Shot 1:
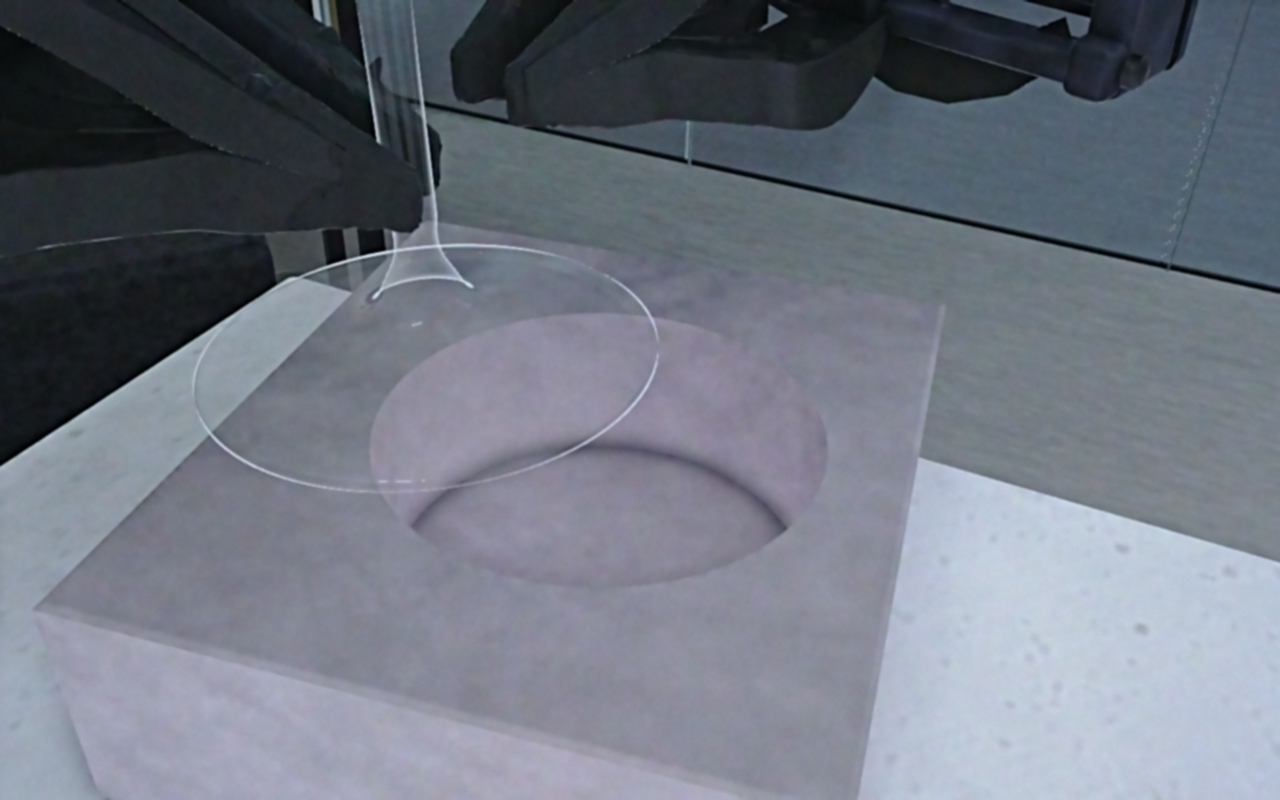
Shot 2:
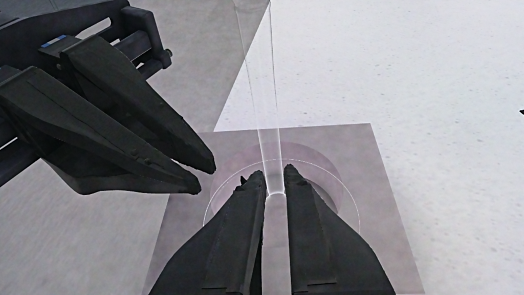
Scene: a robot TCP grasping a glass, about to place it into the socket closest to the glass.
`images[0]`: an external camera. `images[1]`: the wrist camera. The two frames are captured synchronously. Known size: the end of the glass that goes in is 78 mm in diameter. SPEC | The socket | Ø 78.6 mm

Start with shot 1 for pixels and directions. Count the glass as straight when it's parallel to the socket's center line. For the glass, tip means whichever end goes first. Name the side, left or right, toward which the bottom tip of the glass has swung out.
right
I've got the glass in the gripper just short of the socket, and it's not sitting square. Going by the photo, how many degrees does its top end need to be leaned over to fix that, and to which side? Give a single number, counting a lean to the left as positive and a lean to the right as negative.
-2.6°
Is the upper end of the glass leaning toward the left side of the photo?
Yes
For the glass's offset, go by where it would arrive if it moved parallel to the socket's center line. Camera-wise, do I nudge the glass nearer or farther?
nearer
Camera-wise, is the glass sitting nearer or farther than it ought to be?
farther
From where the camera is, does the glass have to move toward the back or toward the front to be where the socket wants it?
front
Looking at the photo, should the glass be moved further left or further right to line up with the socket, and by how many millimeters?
Further right, 28 mm
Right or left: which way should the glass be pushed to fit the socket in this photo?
It should be pushed to the right.
